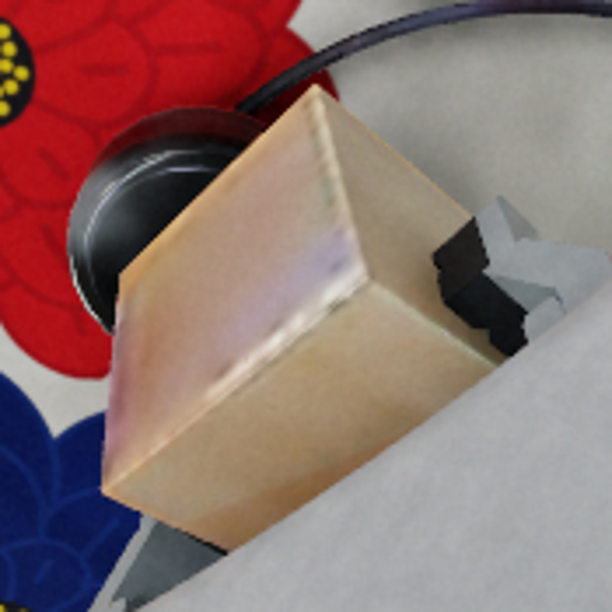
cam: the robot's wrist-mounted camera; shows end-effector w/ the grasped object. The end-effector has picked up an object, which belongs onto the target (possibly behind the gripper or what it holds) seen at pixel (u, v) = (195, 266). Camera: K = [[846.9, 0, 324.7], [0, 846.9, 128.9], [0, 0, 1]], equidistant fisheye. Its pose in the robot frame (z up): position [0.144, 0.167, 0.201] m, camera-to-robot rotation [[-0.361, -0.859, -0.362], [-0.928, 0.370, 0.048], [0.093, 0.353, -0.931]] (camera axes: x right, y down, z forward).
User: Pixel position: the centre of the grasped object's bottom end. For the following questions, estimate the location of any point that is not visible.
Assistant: (316, 260)
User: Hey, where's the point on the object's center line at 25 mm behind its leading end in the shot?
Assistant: (332, 341)
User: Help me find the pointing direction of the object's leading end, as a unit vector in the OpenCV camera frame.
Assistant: [-0.13, -0.48, 0.87]
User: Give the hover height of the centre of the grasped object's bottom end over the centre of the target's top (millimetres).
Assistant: 12 mm
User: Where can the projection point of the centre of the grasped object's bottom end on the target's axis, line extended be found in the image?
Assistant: (193, 294)
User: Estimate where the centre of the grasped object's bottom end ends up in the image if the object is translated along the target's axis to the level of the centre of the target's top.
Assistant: (312, 234)
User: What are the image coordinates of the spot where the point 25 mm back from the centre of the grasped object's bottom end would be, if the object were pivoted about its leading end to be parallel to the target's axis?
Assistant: (327, 326)
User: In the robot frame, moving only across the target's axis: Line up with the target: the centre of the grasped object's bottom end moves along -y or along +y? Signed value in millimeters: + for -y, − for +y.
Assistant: -27
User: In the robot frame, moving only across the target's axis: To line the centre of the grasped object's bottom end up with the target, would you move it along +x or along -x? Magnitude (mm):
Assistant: +x, 3 mm
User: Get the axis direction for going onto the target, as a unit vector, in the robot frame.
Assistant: [0.00, 0.00, -1.00]
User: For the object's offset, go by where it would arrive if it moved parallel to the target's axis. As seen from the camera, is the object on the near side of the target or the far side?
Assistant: near
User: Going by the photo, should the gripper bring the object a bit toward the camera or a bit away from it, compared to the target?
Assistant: A bit away from the camera, 7 mm.
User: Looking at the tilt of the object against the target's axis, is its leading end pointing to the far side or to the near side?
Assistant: Near side
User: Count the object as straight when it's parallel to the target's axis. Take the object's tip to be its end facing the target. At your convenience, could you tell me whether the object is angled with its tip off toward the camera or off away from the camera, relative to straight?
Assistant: Toward
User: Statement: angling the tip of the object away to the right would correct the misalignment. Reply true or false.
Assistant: true
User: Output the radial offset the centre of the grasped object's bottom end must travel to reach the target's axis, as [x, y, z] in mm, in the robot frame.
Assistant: [2.9, 27.2, 0.0]
